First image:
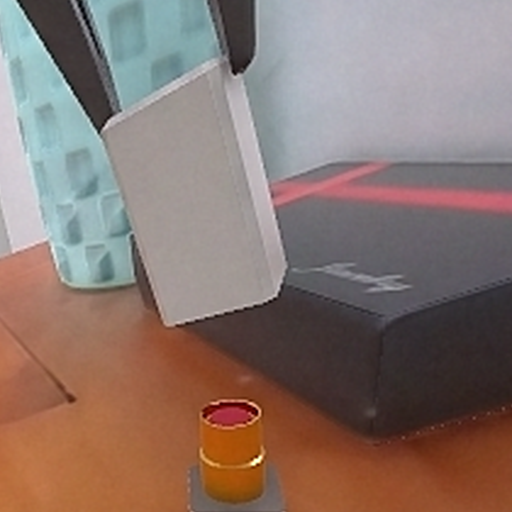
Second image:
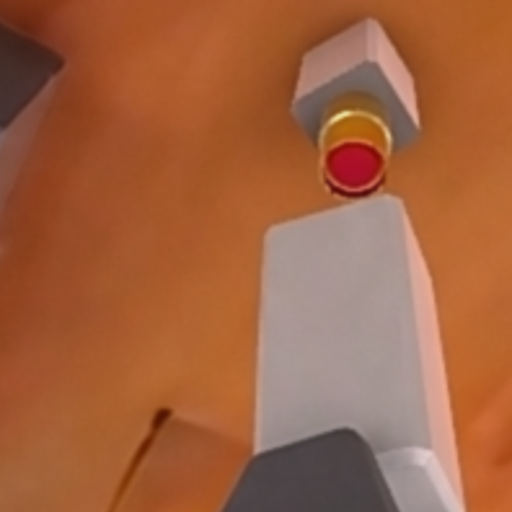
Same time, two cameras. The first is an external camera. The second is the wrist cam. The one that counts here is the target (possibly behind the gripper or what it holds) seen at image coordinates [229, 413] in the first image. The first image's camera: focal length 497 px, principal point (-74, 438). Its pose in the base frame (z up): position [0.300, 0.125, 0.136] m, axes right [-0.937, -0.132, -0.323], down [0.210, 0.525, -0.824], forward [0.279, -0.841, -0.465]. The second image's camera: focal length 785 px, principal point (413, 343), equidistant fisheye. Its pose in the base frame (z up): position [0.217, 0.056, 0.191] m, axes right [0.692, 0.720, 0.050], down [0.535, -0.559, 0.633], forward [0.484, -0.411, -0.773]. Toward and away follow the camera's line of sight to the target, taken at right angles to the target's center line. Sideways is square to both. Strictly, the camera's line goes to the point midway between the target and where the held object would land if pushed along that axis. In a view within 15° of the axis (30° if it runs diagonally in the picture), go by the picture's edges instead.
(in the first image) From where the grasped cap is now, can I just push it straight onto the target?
Not yet. Swing the grasped cap's tail end 11° right and 3° toward the camera, pivoting on its leading end. Then guide it straight on.
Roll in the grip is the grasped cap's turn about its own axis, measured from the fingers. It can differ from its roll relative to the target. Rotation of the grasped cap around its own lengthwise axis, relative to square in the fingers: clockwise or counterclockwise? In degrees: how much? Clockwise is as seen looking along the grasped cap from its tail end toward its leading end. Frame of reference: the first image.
clockwise, 13°
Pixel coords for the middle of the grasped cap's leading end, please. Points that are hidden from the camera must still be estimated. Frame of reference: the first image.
(224, 295)
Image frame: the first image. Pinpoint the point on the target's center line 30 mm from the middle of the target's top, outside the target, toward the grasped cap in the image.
(224, 299)
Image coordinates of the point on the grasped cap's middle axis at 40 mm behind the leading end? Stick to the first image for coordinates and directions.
(170, 108)
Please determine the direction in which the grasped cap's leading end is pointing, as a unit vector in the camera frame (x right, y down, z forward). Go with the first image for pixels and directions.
[0.46, 0.83, 0.33]
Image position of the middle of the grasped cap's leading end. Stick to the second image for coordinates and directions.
(350, 259)
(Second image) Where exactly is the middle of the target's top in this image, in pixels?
(354, 170)
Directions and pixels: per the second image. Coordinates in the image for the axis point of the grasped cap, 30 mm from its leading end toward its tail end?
(359, 420)
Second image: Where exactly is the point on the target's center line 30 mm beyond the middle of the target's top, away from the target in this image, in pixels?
(351, 257)
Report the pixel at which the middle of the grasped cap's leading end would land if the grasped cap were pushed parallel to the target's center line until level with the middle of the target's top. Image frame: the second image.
(353, 170)
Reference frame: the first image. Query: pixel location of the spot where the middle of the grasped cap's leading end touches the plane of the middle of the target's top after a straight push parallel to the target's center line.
(229, 413)
